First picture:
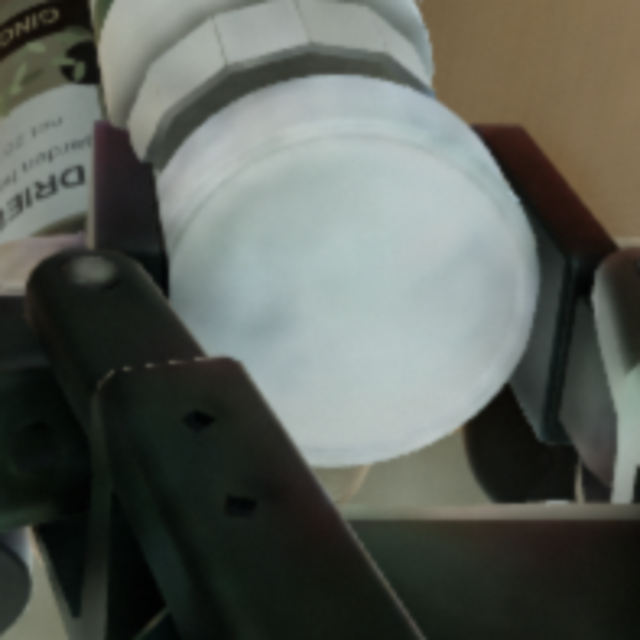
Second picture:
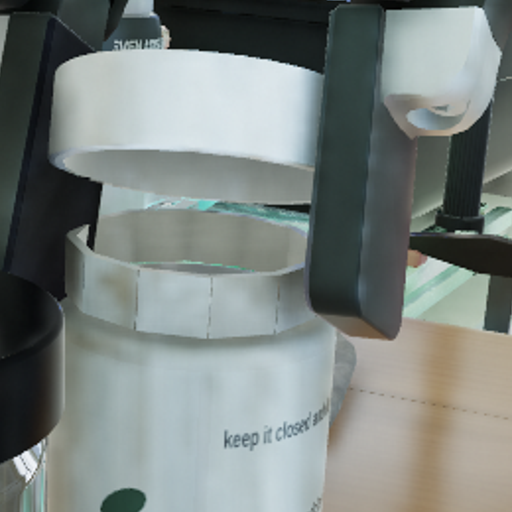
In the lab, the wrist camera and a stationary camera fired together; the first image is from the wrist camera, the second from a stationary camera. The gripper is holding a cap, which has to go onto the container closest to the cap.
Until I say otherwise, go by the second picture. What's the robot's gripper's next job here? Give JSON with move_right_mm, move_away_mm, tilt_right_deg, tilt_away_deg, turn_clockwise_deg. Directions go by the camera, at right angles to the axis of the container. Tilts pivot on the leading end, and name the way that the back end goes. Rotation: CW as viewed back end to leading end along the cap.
{"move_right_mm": -0.3, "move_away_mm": 4.4, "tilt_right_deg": -2, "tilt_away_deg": -21, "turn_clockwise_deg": 0}
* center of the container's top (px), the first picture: (292, 158)
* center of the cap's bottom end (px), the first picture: (326, 244)
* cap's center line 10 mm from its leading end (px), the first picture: (342, 292)
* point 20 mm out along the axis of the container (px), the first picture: (337, 298)
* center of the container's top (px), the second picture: (199, 239)
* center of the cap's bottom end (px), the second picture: (205, 178)
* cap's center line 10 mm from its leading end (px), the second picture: (212, 105)
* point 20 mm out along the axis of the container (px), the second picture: (208, 96)
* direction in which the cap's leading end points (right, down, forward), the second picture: [-0.08, 0.99, -0.09]
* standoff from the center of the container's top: 9.7 mm
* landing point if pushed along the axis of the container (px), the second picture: (200, 248)
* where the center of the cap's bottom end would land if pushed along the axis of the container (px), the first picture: (305, 180)
